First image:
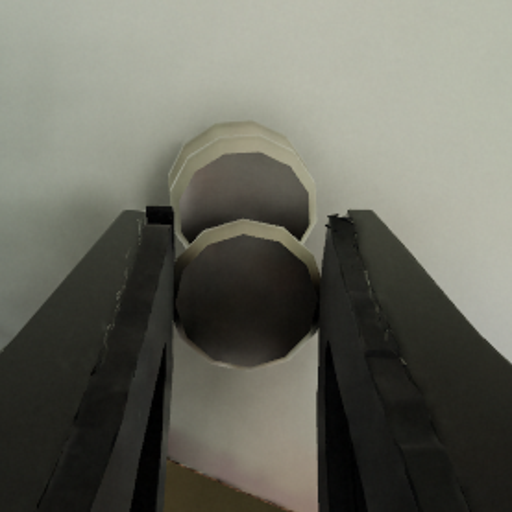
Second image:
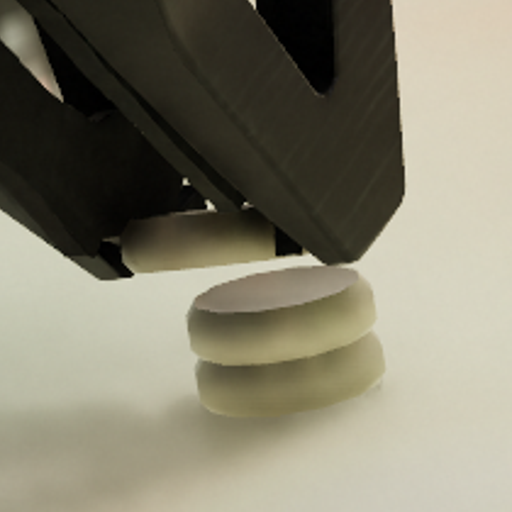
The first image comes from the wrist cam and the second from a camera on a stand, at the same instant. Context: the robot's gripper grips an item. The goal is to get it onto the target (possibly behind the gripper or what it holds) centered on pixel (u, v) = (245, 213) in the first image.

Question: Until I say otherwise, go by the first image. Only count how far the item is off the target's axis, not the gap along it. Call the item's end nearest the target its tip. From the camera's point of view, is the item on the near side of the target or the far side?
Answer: The far side.
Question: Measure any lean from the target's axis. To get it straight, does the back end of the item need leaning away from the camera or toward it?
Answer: Away from the camera
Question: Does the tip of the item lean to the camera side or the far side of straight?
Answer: It leans to the far side, by 12°.
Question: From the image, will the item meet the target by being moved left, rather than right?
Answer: No
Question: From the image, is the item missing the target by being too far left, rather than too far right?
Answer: Yes
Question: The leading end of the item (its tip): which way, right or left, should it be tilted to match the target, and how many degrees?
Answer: Left, 2°
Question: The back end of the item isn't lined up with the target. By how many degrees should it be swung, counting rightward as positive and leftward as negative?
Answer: +2°
